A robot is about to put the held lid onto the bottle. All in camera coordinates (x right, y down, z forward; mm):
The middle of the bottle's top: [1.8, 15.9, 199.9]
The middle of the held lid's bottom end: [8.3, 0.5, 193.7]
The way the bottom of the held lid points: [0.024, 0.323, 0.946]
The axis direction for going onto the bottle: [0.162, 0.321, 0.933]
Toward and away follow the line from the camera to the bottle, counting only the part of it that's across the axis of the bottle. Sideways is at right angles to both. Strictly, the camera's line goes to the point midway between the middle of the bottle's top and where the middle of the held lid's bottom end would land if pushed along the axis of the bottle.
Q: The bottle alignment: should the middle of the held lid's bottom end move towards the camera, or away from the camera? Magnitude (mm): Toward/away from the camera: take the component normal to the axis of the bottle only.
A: 8.1 mm towards

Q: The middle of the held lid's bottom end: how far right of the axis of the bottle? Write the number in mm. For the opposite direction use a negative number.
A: +12.6

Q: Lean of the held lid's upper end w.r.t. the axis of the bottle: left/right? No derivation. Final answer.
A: right

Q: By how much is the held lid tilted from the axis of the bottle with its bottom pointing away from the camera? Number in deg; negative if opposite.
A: +3
